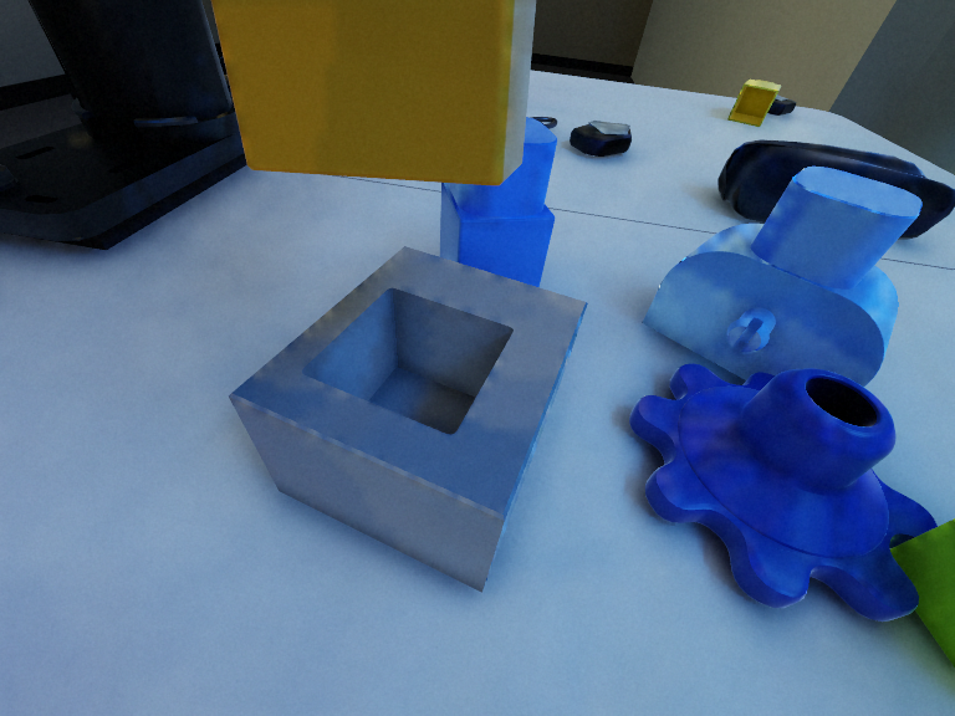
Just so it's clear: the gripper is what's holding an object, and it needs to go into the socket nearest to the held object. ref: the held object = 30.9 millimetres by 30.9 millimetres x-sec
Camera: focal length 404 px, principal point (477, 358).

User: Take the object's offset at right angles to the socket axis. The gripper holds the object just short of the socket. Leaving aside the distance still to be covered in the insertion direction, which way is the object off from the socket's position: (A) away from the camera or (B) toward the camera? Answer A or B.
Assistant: A

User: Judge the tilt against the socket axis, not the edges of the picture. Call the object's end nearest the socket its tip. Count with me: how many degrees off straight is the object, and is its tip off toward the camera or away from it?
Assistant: 15 degrees, toward the camera.

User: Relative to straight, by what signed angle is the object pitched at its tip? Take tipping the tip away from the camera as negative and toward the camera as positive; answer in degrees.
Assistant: +15°

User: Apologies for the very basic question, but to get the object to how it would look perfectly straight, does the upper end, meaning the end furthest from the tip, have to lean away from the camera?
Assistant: No
